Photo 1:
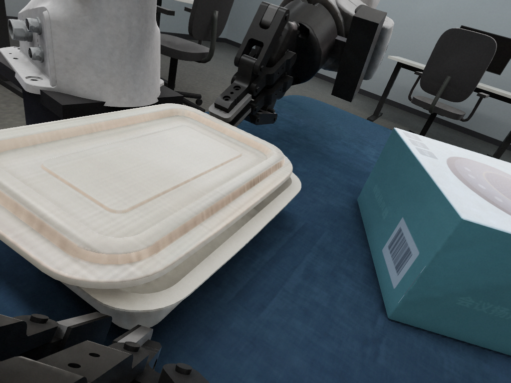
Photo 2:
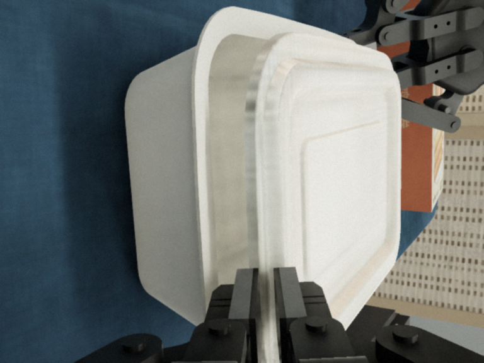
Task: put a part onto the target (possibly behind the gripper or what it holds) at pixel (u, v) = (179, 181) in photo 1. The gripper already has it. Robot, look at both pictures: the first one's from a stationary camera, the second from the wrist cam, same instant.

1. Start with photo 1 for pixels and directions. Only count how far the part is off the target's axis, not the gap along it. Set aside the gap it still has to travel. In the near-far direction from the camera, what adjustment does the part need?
Move it farther from the camera.
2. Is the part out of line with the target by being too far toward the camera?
Yes
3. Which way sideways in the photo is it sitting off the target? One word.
left
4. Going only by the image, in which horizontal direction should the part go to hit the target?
Rightward
